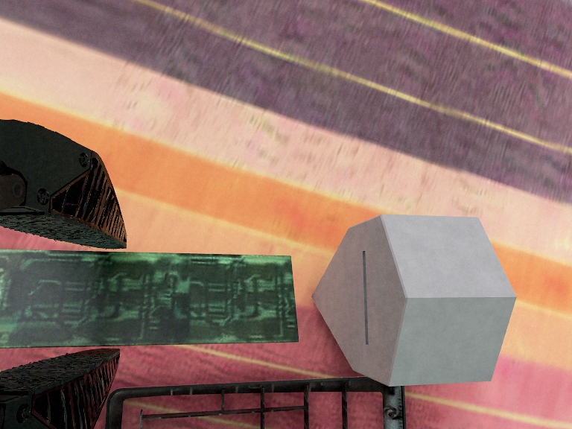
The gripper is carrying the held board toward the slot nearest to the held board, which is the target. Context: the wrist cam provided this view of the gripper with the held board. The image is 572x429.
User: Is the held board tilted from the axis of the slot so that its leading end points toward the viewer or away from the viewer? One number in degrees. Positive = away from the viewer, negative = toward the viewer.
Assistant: +1
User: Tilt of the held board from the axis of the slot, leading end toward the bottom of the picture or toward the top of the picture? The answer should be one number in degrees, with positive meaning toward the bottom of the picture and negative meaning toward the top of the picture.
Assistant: 0
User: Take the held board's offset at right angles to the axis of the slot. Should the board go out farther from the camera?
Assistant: No
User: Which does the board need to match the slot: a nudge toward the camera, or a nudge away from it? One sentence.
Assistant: It needs a nudge toward the camera.
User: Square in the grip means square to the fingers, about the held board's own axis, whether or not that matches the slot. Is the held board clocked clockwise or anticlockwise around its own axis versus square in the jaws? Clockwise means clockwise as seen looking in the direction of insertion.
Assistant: Anticlockwise
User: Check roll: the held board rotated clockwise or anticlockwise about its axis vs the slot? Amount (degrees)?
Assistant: 21° anticlockwise
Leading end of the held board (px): (294, 296)
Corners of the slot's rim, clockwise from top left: (362, 251), (365, 250), (368, 345), (365, 344)
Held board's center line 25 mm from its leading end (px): (239, 296)
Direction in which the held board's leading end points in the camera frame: [0.97, 0.04, 0.23]
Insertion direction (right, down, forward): [0.98, 0.03, 0.21]
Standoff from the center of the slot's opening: 32.6 mm
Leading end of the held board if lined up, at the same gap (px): (296, 297)
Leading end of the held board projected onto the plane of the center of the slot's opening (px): (363, 296)
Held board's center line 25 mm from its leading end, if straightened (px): (238, 297)
